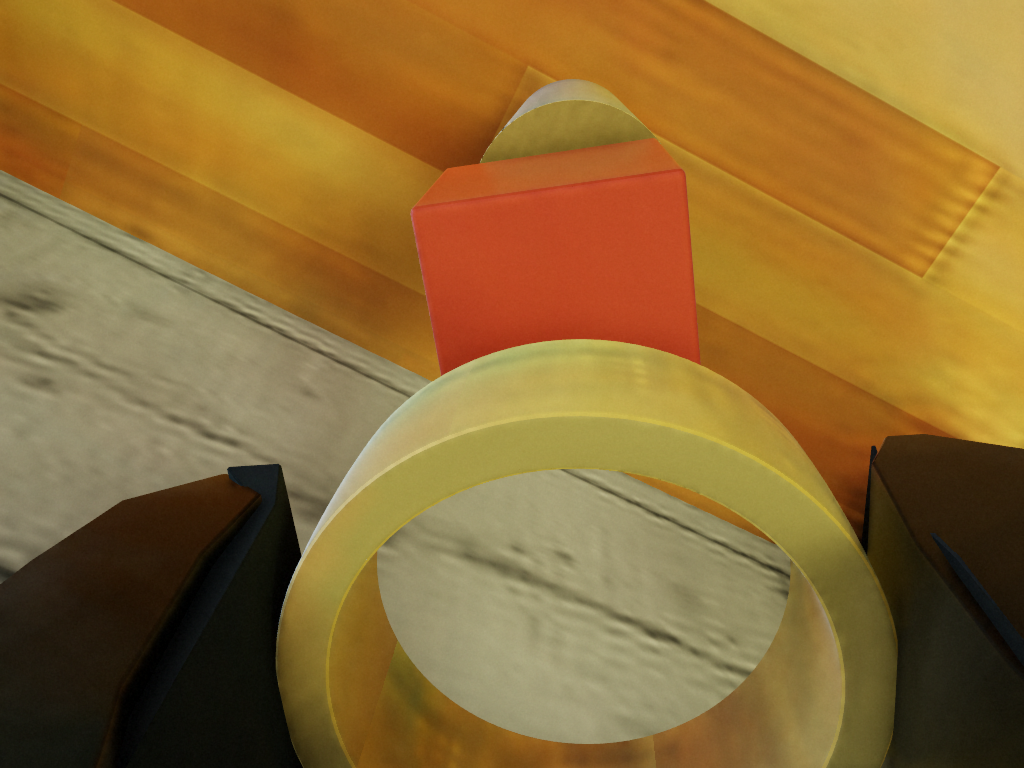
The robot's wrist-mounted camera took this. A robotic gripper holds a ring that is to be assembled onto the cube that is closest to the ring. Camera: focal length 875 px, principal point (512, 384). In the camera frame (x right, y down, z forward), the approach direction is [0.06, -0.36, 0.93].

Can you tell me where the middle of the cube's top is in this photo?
(562, 322)

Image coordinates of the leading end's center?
(579, 577)

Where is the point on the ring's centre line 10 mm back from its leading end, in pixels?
(579, 655)

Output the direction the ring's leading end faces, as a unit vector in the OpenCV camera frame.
[0.08, -0.34, 0.94]

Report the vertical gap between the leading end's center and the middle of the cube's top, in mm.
31 mm

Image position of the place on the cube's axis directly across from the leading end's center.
(560, 440)

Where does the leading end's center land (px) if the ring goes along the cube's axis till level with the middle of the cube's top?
(576, 424)

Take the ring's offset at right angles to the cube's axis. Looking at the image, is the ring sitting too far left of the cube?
No

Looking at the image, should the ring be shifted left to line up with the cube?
Yes

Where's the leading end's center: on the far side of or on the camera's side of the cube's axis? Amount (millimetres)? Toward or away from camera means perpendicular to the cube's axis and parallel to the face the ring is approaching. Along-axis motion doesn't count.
far side, 12 mm

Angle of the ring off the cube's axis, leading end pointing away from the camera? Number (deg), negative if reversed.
1

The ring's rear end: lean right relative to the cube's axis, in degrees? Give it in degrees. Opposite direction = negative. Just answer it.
-1

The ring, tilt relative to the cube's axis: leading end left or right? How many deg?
right, 1°
